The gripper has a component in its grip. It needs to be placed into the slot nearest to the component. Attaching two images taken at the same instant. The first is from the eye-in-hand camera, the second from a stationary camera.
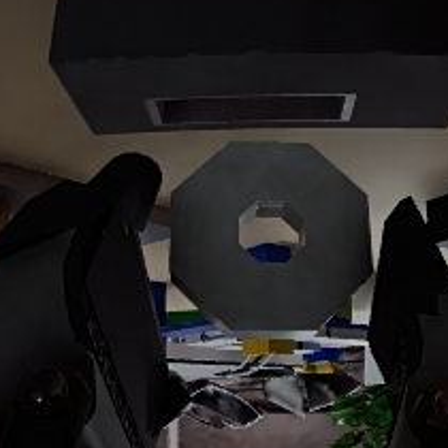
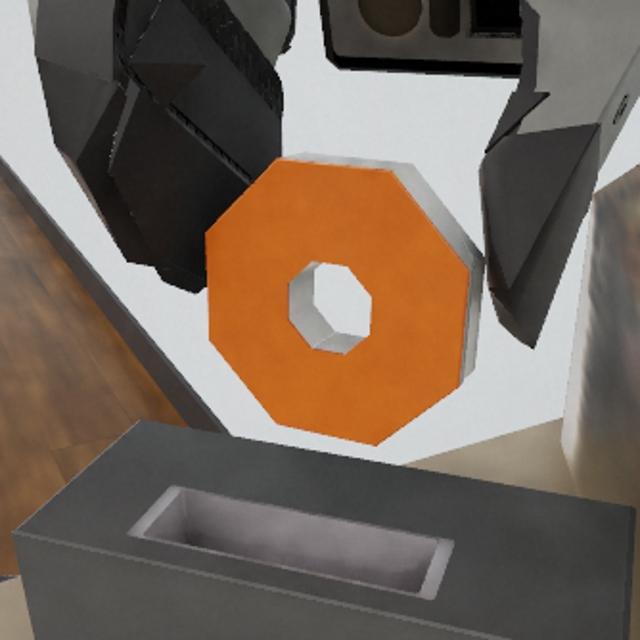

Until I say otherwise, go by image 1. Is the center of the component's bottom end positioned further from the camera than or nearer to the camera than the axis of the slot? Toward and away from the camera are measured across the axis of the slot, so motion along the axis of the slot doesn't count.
nearer
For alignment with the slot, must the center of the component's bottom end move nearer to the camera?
no
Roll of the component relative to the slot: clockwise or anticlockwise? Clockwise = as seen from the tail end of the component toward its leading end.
clockwise
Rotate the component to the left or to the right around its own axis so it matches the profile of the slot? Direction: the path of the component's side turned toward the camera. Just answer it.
left
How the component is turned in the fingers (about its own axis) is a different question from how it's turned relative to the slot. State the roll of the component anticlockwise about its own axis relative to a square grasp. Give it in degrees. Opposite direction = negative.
-6
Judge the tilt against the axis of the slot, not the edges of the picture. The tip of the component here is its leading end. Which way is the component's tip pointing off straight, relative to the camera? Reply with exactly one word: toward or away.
away
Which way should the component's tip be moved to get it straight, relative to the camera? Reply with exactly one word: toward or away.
toward
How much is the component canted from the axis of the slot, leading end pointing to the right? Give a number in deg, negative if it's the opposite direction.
0
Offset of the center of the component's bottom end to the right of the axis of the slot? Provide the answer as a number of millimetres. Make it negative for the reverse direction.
3.8
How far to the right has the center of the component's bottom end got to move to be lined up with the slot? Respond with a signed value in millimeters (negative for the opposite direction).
-3.8
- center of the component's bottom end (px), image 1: [268, 150]
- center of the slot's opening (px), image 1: [250, 109]
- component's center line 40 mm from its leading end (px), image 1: [272, 335]
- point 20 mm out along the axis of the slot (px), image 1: [251, 188]
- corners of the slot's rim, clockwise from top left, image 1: [154, 100], [345, 95], [340, 119], [162, 123]
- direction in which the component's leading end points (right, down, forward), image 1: [-0.01, -0.96, 0.28]
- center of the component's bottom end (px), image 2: [336, 425]
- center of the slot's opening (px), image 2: [291, 537]
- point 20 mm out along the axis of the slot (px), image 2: [287, 425]
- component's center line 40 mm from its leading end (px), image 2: [345, 160]
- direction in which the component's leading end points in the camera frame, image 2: [-0.05, 0.92, 0.39]
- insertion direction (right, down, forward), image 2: [-0.03, 0.88, 0.47]
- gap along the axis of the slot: 15.2 mm
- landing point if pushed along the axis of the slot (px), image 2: [336, 505]
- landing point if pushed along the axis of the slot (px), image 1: [266, 88]
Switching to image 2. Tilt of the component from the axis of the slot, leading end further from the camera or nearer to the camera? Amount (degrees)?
nearer, 5 deg
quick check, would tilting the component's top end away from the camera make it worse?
yes
